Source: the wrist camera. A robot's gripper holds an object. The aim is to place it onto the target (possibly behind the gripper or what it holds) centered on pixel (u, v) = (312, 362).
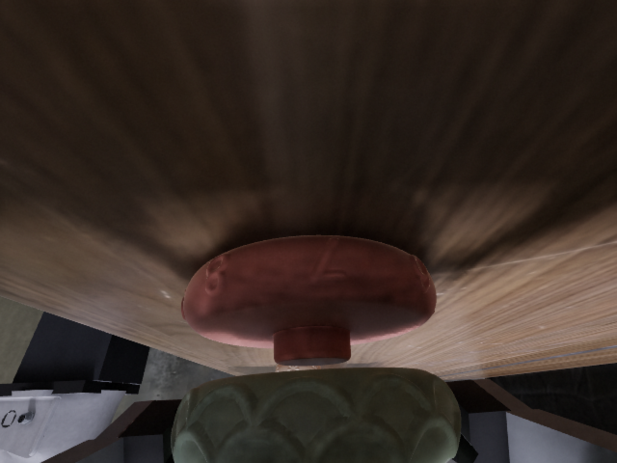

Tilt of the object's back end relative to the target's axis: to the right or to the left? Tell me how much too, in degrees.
right, 1°
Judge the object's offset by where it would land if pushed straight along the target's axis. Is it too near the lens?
Yes
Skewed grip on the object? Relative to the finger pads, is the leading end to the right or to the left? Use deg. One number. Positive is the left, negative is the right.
0
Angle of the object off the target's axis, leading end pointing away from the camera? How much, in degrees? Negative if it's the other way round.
0
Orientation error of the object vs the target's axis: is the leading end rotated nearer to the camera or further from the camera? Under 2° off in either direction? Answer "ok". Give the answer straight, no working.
ok
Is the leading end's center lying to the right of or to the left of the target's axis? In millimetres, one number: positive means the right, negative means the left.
0.3
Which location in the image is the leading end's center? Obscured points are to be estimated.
(314, 378)
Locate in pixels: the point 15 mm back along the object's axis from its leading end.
(318, 448)
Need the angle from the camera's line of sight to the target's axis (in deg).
84°
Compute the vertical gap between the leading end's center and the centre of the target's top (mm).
5.7 mm
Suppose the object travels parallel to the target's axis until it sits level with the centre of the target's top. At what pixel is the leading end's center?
(313, 355)
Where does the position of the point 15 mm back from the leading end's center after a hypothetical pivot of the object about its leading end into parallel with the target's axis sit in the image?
(317, 448)
